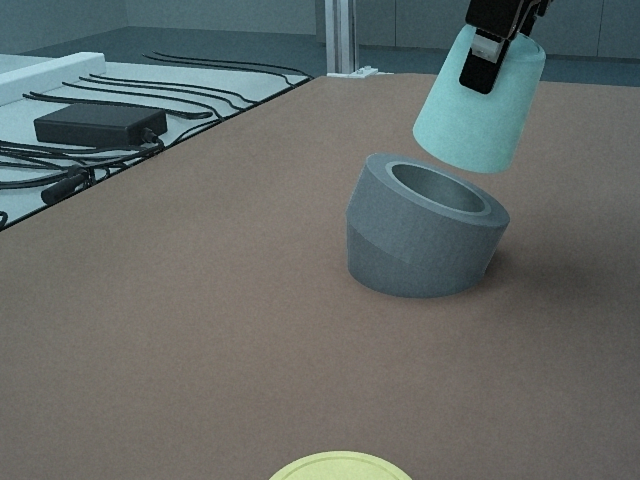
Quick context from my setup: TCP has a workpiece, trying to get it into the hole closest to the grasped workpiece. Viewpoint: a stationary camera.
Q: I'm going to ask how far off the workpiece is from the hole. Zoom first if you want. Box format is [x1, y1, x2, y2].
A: [350, 90, 550, 290]
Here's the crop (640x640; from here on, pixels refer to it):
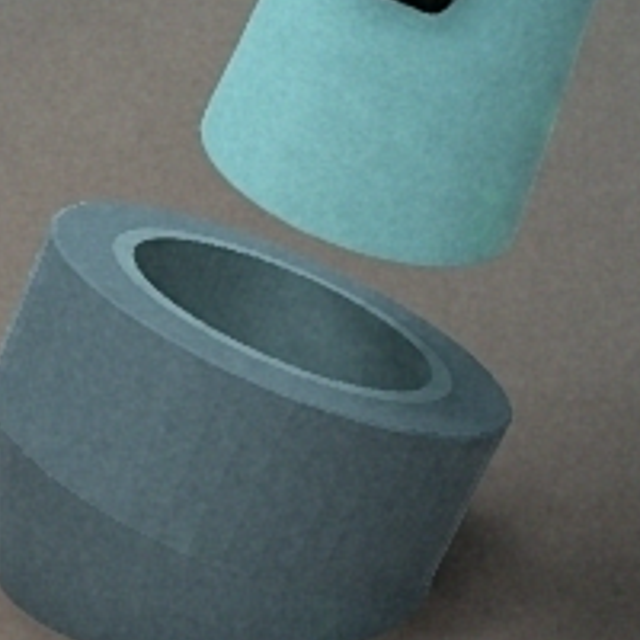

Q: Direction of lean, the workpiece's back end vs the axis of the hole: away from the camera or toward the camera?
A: toward

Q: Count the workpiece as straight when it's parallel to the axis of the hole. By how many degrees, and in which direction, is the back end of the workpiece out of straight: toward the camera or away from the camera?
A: 13°, toward the camera

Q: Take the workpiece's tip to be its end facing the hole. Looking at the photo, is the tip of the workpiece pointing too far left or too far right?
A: It's pointing too far right.

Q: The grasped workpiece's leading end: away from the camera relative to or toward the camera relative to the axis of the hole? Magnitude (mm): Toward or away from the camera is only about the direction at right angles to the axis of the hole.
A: Hard to tell from this view: probably between 13 mm toward and 1 mm toward. A closer look or another angle would help.

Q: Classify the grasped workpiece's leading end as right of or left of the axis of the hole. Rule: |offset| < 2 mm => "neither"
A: right

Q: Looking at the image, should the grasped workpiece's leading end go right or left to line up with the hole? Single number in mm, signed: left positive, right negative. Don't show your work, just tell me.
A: 3

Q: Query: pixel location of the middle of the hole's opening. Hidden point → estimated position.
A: [282, 311]

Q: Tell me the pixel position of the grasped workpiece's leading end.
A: [358, 174]

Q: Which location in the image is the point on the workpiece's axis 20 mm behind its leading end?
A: [390, 96]

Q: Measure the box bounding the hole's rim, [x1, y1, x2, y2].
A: [132, 238, 432, 391]

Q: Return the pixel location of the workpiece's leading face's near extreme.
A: [329, 243]

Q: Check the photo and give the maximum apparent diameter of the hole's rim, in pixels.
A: 325

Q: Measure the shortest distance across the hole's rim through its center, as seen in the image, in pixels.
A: 87

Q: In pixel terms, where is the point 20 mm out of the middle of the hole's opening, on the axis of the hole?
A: [318, 234]

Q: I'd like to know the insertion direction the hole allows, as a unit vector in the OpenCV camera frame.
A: [-0.34, 0.86, 0.39]

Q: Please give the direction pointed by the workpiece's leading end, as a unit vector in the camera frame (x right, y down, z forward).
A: [-0.24, 0.78, 0.57]

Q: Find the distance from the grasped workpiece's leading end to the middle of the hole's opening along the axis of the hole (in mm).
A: 37

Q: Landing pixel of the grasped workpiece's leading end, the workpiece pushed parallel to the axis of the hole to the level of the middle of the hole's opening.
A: [291, 320]
